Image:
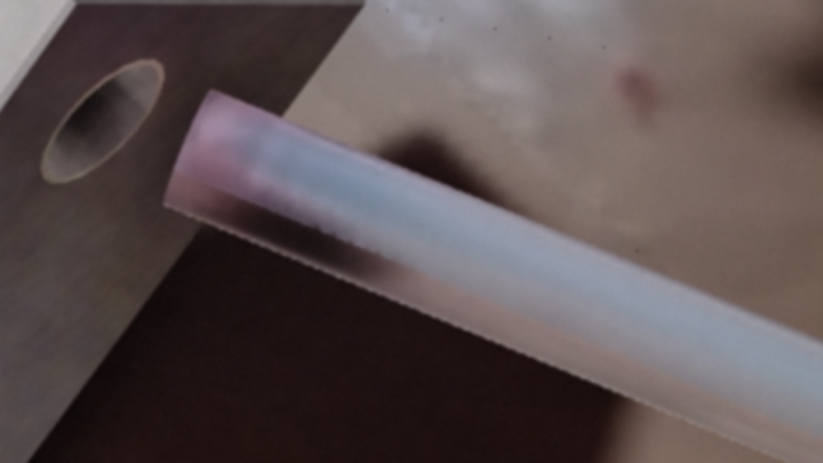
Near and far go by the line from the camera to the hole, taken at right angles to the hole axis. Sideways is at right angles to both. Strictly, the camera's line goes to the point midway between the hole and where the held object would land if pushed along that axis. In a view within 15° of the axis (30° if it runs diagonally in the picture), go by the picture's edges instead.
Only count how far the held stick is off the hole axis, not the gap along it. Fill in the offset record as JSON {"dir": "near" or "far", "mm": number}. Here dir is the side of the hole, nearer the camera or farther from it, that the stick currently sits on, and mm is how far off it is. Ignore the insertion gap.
{"dir": "far", "mm": 4.0}
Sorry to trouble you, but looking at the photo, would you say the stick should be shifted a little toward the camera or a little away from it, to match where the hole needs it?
toward
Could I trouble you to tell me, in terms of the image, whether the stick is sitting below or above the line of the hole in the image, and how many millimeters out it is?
Above, 3.2 mm
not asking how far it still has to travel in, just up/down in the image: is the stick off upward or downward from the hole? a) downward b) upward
b
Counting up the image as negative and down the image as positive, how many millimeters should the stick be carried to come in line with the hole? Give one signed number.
+3.2 mm
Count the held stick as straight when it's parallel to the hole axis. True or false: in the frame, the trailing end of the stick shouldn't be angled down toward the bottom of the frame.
False
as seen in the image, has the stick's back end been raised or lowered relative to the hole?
it's been raised.
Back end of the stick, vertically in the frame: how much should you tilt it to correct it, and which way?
22.0°, down
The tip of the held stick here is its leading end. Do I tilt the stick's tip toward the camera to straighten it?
No.
